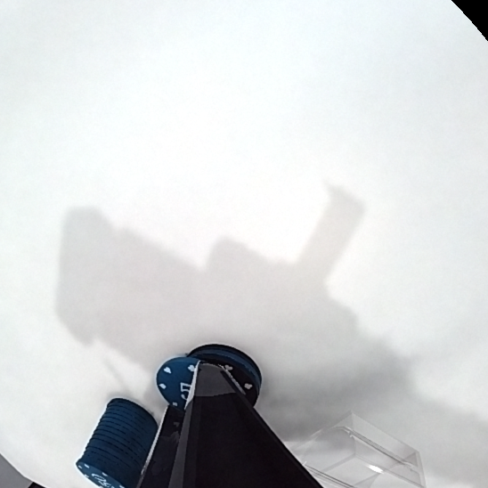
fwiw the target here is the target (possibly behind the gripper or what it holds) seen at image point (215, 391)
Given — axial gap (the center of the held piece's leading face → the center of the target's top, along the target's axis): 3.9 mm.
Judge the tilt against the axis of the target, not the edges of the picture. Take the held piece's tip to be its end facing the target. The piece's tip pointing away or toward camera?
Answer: toward

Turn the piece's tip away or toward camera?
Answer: away

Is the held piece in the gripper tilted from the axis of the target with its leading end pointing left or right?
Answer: Right

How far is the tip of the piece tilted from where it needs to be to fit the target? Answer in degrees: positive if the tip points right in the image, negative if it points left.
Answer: +2°

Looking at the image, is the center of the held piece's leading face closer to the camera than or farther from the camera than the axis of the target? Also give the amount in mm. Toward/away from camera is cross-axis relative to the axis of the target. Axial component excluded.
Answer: Closer, 1.0 mm

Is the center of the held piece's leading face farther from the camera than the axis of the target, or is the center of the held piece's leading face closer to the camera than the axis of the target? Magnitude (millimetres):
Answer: Closer, 1.0 mm
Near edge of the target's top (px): (228, 362)
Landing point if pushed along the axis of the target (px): (200, 383)
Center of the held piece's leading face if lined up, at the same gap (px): (212, 397)
